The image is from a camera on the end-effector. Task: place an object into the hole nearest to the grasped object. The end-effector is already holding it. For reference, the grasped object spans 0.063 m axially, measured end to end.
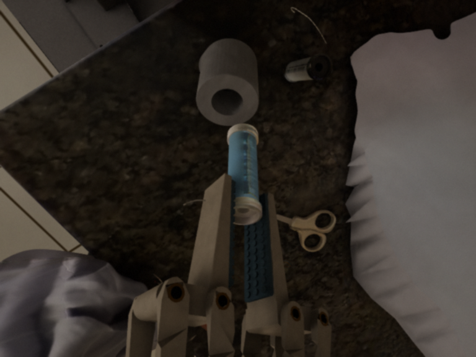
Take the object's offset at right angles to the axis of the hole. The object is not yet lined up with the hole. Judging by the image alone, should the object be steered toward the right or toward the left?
Toward the left

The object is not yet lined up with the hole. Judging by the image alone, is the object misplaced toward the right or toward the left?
Toward the right
